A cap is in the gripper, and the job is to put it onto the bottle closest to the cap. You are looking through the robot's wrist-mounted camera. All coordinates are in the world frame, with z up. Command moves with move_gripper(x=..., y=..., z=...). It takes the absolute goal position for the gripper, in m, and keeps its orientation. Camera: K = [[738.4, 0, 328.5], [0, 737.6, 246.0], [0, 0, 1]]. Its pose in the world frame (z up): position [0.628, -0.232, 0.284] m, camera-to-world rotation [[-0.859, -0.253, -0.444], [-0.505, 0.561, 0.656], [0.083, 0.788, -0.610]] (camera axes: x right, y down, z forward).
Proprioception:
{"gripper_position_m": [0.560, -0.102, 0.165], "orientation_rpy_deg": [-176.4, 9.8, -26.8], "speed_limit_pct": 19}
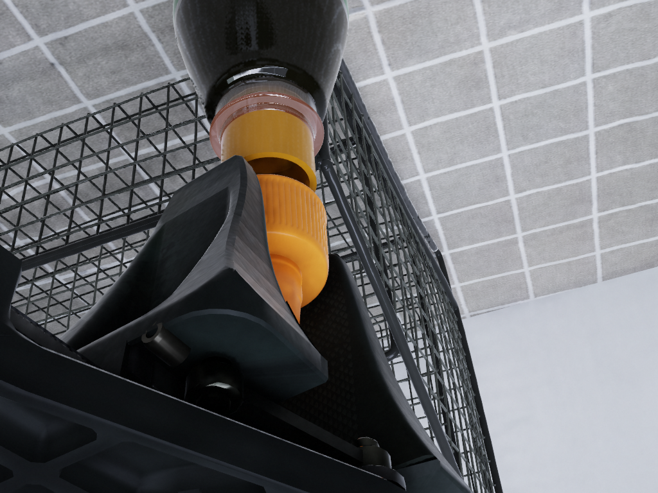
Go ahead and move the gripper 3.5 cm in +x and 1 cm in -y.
move_gripper(x=0.595, y=-0.112, z=0.165)
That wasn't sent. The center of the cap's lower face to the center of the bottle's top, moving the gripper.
move_gripper(x=0.560, y=-0.105, z=0.155)
